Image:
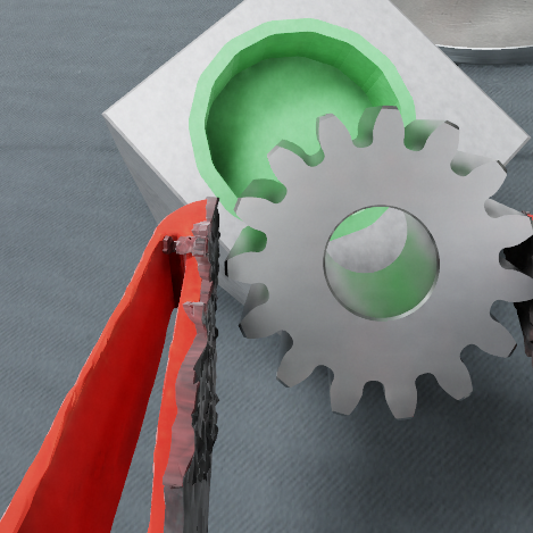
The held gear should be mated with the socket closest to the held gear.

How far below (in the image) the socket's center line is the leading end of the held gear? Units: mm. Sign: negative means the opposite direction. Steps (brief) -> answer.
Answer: Leading end at (363,229), socket at (306,123)
Gap along the axis ≈ 21.6 mm
Pushed straight in, it lands at (337,241)
Its miss has a component of 116.6 px down in the image
Scale that way ≈ 4.66 px/mm
Offset = 116.6 / 4.66 = 25.0 mm
Answer: 25.0
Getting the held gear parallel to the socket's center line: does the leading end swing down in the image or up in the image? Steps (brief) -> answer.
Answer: Leading end at (363,229)
20 mm back along its center line: (376,253)
If it were straight, that would be at (398,213)
The difference has a component of 40.0 px down in the image
At about 7.05 px/mm, that's 40.0 / 7.05 = 5.7 mm
Its tail end leans asin(5.7 / 20) = 17° that way, so its leading end points up in the image
Answer: down
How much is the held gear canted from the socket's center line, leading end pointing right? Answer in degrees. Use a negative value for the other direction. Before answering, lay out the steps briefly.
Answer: Leading end at (363,229)
20 mm back along its center line: (376,253)
If it were straight, that would be at (398,213)
The difference has a component of 21.9 px left
At about 6.71 px/mm, that's 21.9 / 6.71 = 3.3 mm
Its tail end leans asin(3.3 / 20) = 9° that way, so its leading end points right
Answer: 9
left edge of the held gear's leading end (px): (242,223)
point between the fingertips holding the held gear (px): (368,225)
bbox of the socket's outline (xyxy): [204, 31, 403, 225]
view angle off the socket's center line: 19 degrees
